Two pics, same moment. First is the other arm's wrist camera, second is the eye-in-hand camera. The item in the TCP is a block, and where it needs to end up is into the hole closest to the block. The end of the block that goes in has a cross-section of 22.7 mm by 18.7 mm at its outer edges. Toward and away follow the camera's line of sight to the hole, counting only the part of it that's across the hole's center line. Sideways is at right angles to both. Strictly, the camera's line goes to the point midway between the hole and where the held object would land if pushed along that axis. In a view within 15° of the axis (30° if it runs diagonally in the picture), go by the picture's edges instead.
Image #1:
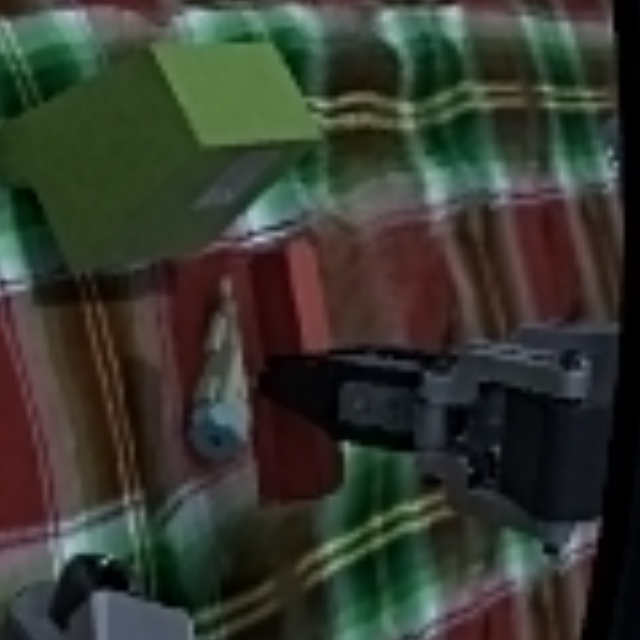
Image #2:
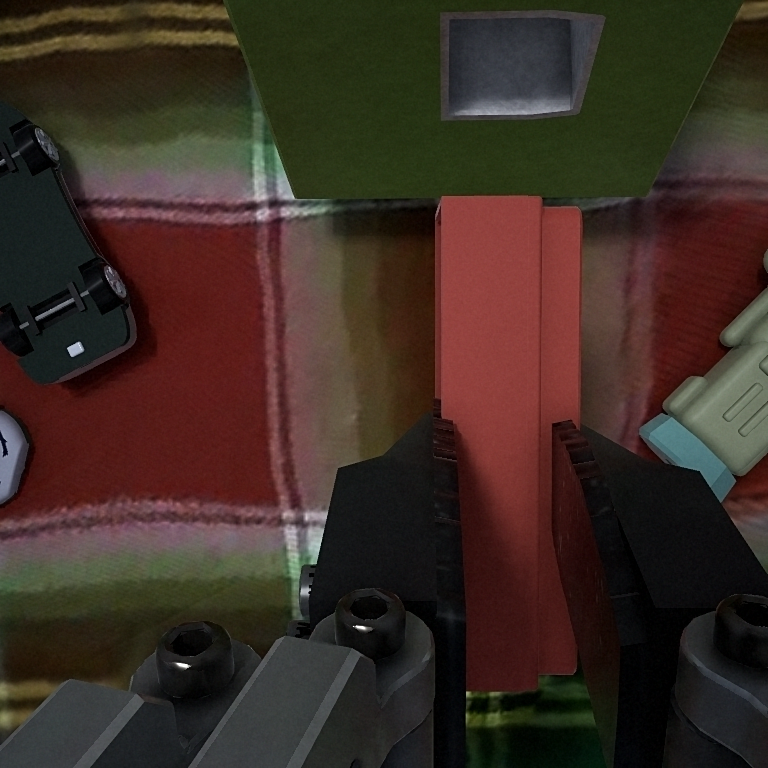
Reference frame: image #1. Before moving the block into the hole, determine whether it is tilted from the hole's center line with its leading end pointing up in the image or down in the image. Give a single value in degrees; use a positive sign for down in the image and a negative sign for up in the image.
-16
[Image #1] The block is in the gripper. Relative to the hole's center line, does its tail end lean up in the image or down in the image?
down
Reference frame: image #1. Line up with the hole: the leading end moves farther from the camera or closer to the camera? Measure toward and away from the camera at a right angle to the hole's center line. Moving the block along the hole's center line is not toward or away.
farther
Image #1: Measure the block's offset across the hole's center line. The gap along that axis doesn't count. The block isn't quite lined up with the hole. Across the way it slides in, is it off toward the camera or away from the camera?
toward
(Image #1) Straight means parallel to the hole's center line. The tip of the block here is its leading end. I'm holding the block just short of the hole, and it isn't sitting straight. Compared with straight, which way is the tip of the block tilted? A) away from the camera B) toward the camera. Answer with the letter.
B
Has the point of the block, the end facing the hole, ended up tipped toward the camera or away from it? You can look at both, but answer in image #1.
Toward the camera
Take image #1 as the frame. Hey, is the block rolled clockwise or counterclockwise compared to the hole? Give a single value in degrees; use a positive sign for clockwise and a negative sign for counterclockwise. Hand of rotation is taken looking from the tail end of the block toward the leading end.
3
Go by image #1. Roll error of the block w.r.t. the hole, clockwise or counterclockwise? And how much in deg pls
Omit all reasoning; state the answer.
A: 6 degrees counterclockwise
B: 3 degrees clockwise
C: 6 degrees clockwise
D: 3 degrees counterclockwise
B
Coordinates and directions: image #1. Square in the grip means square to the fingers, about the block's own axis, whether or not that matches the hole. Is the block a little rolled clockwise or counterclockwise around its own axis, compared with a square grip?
clockwise
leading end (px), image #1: (270, 249)
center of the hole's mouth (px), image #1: (236, 179)
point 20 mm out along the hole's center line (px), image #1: (266, 242)
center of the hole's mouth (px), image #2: (515, 70)
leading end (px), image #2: (503, 206)
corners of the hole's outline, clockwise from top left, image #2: (449, 19), (596, 16), (571, 113), (448, 115)
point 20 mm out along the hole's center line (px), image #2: (517, 191)
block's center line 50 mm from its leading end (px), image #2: (500, 549)
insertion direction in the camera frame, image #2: [0.03, -0.97, 0.25]
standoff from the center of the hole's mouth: 0.023 m
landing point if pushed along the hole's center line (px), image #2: (501, 64)
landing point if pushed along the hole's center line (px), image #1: (236, 177)
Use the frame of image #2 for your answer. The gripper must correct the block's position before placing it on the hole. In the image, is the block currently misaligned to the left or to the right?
To the left
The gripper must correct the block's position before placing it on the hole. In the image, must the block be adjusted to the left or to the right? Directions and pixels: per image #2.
To the right
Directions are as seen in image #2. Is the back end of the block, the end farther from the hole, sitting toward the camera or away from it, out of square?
Away from it
